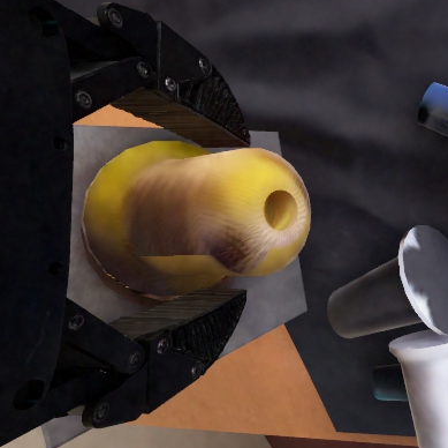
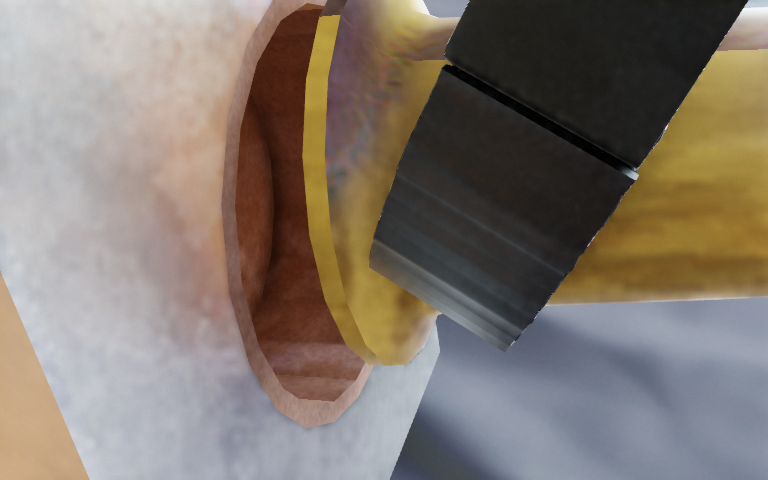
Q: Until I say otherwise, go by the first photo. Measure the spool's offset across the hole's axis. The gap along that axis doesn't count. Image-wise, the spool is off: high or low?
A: High
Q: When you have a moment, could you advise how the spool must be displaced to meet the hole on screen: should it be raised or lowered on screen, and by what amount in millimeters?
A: Lowered, 5.2 mm
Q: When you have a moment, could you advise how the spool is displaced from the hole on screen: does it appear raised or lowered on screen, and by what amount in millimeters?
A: Raised, 5.2 mm
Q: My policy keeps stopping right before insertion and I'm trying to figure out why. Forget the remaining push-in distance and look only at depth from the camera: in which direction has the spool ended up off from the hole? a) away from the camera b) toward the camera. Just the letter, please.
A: b
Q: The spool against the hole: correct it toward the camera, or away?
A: away
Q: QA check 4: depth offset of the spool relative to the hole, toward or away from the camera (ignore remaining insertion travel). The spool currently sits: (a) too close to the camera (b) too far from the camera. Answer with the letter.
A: a
